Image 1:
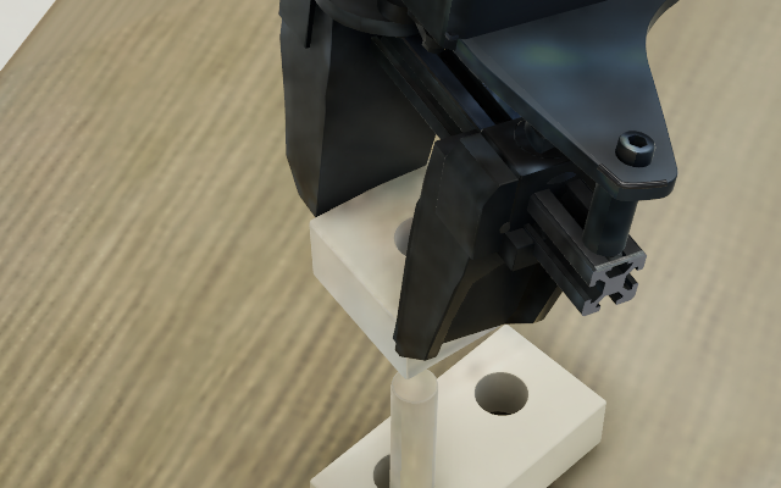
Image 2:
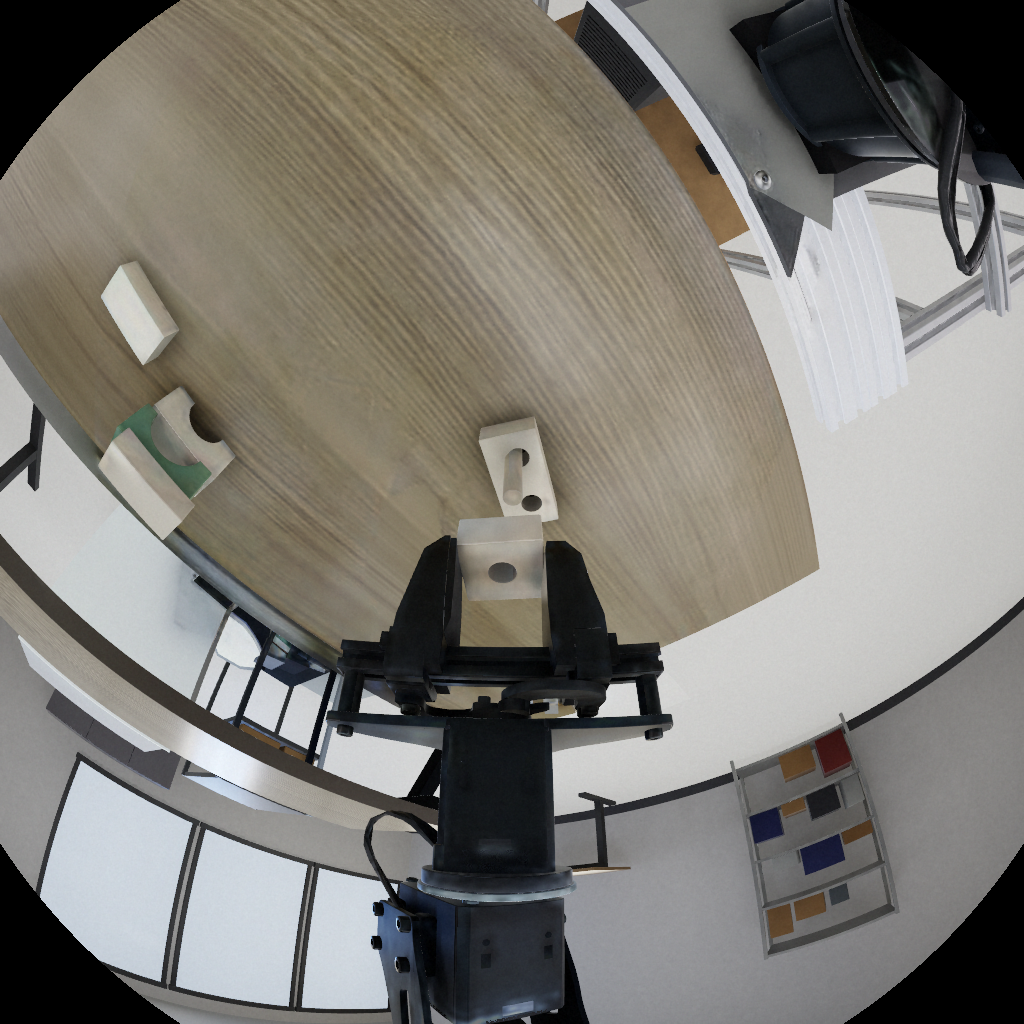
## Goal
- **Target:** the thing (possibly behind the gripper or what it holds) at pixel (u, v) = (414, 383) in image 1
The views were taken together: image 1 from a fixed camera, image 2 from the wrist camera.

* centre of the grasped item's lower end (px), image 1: (424, 290)
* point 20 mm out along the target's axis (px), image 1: (416, 319)
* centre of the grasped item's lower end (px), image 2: (503, 546)
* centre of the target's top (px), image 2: (512, 498)
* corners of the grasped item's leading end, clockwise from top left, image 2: (459, 518), (540, 513), (543, 570), (470, 575)
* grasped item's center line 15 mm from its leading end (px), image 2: (502, 573)
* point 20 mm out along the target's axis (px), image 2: (512, 526)
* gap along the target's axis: 32.3 mm
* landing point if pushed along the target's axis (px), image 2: (505, 497)
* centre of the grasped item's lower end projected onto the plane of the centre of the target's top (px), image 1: (421, 395)
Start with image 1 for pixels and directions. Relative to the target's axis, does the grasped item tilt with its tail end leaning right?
no
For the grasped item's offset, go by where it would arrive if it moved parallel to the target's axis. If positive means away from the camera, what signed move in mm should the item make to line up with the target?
+2.8 mm
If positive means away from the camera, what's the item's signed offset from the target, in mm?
-2.8 mm
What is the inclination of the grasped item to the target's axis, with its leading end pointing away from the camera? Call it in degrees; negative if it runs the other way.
0
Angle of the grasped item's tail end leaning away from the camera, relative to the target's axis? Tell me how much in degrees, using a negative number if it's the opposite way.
0
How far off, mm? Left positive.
-1.4 mm
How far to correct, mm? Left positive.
1.4 mm
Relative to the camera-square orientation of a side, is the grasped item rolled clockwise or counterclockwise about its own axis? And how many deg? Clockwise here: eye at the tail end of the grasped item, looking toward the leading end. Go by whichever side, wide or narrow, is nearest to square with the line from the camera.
counterclockwise, 34 degrees
